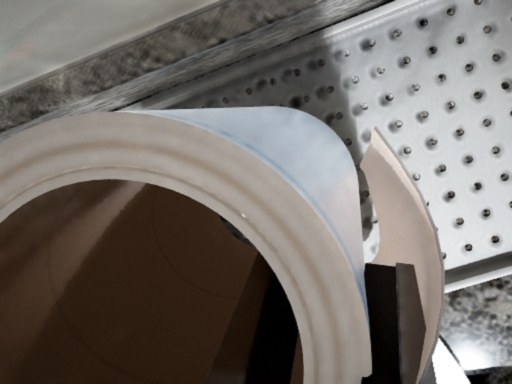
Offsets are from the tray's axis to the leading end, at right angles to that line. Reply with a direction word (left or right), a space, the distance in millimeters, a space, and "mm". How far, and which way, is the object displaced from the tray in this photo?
left 12.9 mm
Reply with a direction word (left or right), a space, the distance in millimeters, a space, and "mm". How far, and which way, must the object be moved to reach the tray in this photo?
right 12.9 mm
